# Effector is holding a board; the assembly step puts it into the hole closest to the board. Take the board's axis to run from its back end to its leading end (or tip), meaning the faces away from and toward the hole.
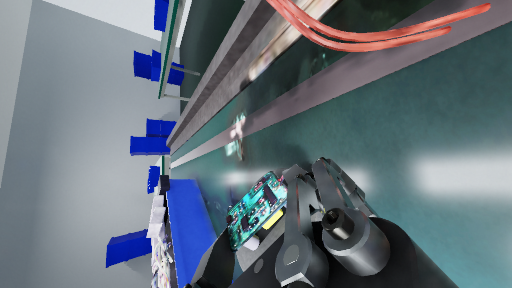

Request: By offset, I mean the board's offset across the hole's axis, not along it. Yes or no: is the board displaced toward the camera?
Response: Yes
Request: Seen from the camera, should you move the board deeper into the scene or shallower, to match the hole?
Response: Deeper
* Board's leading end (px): (270, 217)
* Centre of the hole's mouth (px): (268, 215)
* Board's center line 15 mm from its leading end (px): (259, 209)
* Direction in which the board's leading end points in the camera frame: [0.66, 0.64, 0.39]
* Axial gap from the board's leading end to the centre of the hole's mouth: 7.2 mm
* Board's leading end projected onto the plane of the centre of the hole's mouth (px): (275, 220)
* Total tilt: 8°
